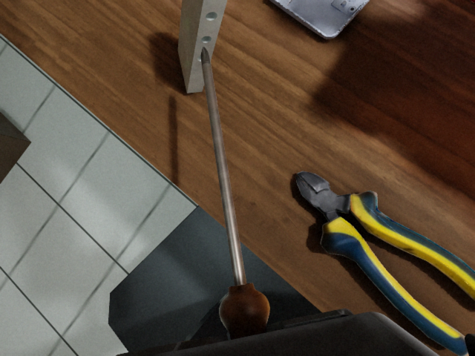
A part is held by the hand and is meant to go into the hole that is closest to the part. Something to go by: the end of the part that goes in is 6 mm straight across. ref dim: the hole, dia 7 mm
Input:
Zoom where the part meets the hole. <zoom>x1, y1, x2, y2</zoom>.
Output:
<zoom>150, 0, 250, 100</zoom>
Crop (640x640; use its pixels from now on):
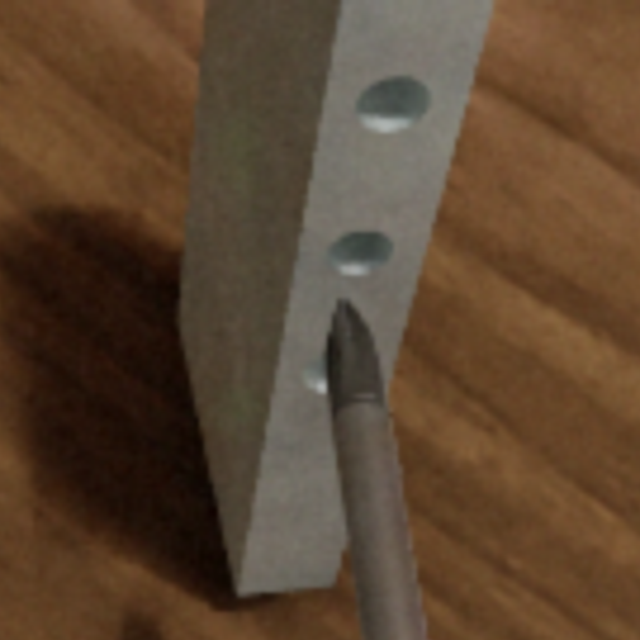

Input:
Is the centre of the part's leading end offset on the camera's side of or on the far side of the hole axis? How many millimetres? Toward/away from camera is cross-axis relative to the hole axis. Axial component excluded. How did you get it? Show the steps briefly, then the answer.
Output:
Leading end at [342, 301], hole at [359, 252]
Gap along the axis ≈ 6.0 mm
Pushed straight in, it lands at [329, 247]
Its miss has a component of 11.7 px towards the camera
Scale that way ≈ 6.13 px/mm
Offset = 11.7 / 6.13 = 1.9 mm
=> camera's side, 1.9 mm

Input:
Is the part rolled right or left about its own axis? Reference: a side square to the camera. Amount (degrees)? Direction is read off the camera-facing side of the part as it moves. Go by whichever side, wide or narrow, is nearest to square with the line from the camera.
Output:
Hard to tell from this view: probably between 8 deg right and 39 deg right. A closer look or another angle would help.

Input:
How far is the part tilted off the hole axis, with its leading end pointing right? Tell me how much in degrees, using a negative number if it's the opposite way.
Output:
3

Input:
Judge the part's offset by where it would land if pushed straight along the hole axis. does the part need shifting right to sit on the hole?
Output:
yes

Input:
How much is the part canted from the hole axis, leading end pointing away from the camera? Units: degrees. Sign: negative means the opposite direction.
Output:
11

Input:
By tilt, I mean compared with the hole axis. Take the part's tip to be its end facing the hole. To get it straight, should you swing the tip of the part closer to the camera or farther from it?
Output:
closer

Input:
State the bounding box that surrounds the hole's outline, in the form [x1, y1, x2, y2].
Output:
[325, 230, 393, 274]

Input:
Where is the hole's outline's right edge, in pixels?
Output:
[393, 245]

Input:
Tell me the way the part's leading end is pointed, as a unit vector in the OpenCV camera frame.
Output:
[-0.16, -0.93, 0.32]

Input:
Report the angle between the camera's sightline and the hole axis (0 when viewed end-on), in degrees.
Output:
56 deg
